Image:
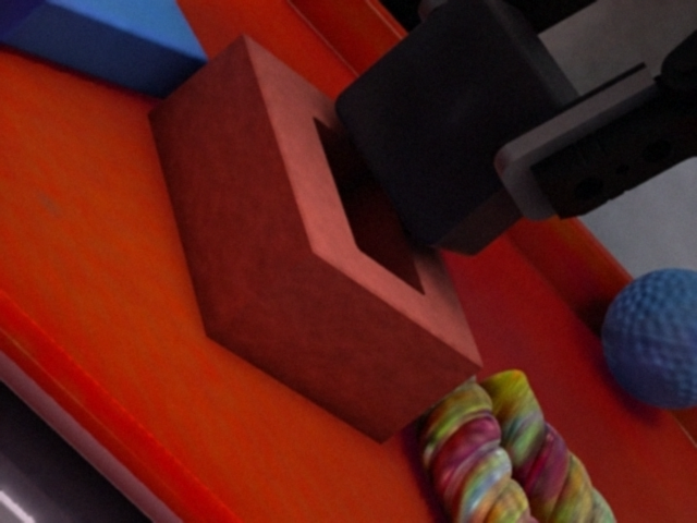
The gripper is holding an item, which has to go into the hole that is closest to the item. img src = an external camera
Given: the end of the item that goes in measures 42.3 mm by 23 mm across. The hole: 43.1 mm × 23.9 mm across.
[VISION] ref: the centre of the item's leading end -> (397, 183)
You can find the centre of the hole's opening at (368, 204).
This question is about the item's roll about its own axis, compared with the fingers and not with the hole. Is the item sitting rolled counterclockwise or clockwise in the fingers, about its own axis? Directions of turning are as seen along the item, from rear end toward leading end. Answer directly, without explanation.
counterclockwise

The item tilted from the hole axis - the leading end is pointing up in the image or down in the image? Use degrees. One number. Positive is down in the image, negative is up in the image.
2

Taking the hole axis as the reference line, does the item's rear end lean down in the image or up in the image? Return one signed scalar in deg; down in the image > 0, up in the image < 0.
-2

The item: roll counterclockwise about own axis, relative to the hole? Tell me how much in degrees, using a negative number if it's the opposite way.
24

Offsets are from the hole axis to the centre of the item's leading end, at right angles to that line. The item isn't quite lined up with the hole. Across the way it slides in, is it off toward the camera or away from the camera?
away

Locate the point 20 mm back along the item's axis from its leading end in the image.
(464, 127)

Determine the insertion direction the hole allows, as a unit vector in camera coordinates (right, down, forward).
[-0.74, 0.58, 0.33]

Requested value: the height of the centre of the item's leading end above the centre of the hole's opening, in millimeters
3.1

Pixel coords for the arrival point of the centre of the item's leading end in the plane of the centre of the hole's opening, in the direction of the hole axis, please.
(386, 192)
